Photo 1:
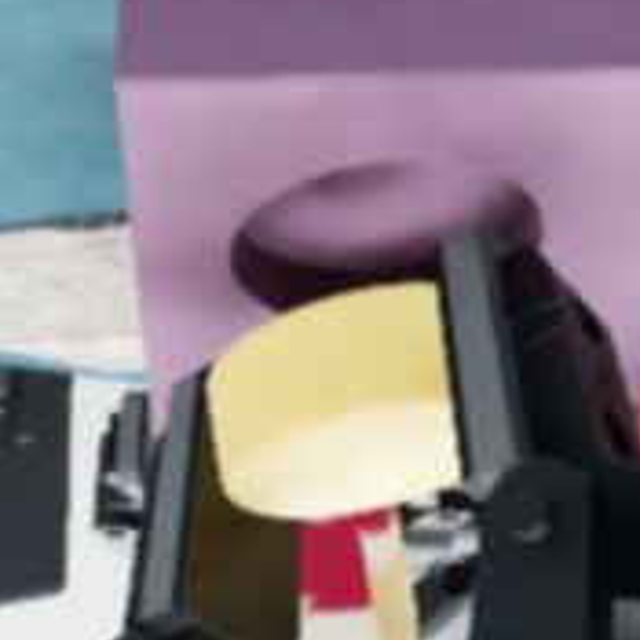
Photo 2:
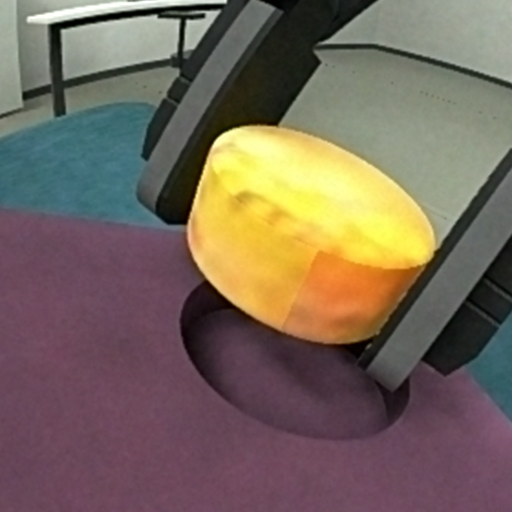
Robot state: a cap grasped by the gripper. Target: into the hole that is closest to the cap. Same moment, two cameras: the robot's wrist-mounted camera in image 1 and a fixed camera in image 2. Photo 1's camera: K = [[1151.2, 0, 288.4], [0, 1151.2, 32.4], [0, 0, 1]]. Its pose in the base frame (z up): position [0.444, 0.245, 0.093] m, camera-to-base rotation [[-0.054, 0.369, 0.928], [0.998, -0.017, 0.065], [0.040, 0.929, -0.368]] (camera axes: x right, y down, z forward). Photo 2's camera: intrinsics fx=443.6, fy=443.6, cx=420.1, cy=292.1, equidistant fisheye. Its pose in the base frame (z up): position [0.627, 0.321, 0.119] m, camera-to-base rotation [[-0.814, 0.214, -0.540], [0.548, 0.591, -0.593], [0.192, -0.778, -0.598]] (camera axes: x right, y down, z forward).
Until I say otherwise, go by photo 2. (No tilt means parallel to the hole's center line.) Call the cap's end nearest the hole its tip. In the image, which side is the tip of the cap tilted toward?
Left
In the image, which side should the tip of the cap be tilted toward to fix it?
Right
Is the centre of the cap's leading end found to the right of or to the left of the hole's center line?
left
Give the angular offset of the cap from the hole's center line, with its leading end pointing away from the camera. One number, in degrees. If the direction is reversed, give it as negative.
8
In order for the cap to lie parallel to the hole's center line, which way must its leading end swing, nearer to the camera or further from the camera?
nearer
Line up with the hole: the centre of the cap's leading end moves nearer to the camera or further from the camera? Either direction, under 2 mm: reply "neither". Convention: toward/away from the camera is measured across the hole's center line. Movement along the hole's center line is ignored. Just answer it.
nearer
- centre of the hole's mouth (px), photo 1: (386, 251)
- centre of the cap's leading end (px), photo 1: (348, 345)
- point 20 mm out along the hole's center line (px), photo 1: (405, 385)
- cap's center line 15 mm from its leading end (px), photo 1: (376, 455)
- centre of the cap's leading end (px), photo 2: (295, 261)
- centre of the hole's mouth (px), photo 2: (301, 341)
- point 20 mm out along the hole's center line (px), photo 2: (345, 246)
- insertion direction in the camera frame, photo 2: [-0.47, 0.80, 0.38]
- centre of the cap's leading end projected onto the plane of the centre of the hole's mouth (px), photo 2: (272, 317)
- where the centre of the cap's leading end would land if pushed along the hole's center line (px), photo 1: (339, 265)
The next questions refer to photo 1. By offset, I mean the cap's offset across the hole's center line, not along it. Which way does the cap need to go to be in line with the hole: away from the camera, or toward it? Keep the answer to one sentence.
It needs to go toward the camera.
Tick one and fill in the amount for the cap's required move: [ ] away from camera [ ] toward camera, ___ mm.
Toward camera, 2.4 mm
